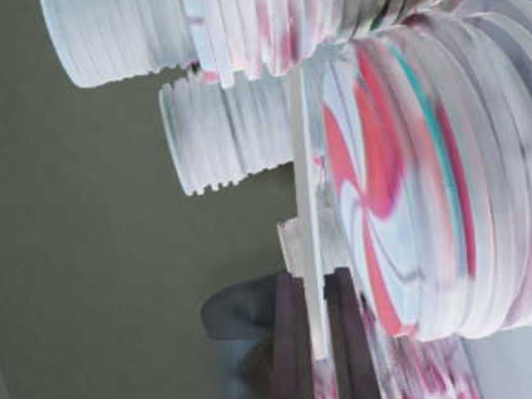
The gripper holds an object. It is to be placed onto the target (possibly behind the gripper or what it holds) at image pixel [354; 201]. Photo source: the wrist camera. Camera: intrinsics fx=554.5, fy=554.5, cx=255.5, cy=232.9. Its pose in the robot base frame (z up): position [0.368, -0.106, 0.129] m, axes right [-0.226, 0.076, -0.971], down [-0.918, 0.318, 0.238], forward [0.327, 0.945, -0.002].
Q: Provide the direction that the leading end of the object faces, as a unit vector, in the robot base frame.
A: [-0.19, -0.07, -0.98]
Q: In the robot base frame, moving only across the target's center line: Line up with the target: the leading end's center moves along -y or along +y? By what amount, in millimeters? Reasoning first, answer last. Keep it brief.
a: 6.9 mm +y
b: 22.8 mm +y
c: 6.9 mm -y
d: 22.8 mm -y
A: Move toward the bottom of the picture ≈ -0.8 mm, along [-0.94, 0.34, 0.00]
Move to the far side ≈ 7.6 mm, along [0.34, 0.94, 0.00]
y: -0.8 × 0.34 + 7.6 × 0.94 = 6.9 mm
=> a
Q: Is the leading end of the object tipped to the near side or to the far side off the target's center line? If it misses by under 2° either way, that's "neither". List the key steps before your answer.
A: If it were straight, the object would be seen about 84° from end-on
It's seen about 91° from end-on
Its tail end leans 91 - 84 = 7° to the far side, so its leading end points to the near side
=> near side
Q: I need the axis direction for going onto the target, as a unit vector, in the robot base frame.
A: [0.00, 0.00, -1.00]
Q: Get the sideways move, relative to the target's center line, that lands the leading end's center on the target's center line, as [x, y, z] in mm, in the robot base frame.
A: [3.4, 6.9, 0.0]
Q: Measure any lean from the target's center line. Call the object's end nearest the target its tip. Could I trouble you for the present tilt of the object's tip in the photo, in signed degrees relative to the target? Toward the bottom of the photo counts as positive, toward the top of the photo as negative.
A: +9°
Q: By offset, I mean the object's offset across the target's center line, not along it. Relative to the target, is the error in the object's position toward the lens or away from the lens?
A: Toward the lens
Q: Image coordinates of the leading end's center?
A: [314, 213]
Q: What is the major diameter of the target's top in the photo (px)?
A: 284 px
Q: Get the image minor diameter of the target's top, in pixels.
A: 55 px
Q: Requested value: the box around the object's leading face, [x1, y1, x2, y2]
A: [300, 68, 326, 357]
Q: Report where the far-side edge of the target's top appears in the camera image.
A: [334, 206]
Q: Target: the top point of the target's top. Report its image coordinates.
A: [321, 65]
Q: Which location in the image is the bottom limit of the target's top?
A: [387, 335]
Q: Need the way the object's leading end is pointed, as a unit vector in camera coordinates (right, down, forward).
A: [0.99, -0.09, -0.13]
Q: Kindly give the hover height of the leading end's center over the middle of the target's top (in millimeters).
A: 15.9 mm
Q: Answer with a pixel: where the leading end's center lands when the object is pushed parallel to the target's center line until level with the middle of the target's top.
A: [359, 202]
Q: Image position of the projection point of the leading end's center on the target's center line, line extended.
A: [311, 211]
